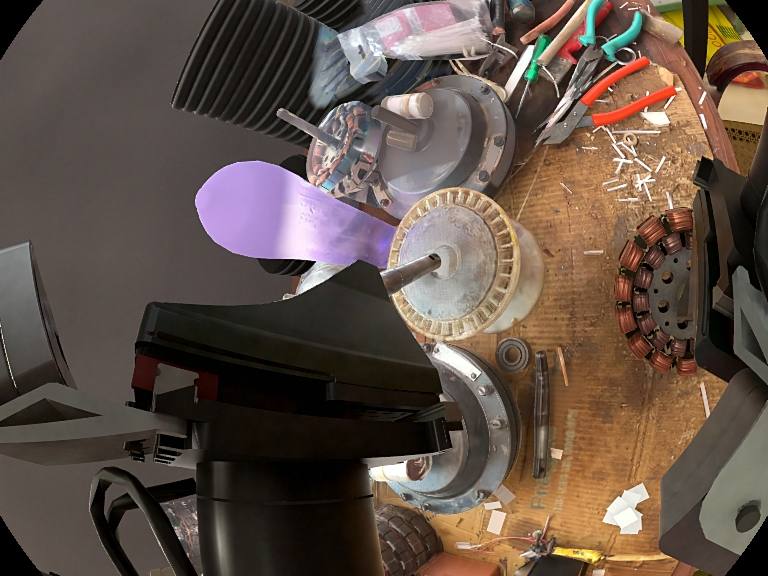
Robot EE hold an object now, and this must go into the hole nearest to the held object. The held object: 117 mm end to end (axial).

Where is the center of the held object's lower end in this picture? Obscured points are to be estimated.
(433, 261)
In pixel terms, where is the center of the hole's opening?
(443, 261)
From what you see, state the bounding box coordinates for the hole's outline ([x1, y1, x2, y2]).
[429, 245, 457, 278]
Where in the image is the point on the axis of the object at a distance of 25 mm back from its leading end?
(421, 267)
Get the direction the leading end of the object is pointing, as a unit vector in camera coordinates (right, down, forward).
[0.51, -0.25, 0.82]
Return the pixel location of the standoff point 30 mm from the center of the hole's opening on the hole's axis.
(420, 256)
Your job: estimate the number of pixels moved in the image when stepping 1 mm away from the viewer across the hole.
1.0
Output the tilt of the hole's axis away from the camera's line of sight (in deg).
35
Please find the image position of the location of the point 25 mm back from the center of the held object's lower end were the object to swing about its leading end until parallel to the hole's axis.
(414, 256)
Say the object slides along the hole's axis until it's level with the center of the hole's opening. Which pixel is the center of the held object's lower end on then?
(436, 261)
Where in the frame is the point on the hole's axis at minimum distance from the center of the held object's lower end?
(440, 261)
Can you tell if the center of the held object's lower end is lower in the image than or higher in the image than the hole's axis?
lower
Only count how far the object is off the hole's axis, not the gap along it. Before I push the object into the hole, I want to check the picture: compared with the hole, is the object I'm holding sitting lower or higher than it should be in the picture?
lower
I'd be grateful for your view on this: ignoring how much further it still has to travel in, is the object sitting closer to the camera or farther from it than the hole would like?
farther
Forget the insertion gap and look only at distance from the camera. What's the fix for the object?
Move it toward the camera.
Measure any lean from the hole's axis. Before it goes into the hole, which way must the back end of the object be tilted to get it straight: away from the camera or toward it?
The back end must be tilted 17° away from the camera.
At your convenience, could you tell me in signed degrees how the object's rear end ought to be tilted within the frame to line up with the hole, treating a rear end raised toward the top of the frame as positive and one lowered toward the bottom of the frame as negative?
+15°
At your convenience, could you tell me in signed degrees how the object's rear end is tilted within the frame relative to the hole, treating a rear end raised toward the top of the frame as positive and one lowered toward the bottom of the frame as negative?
-15°
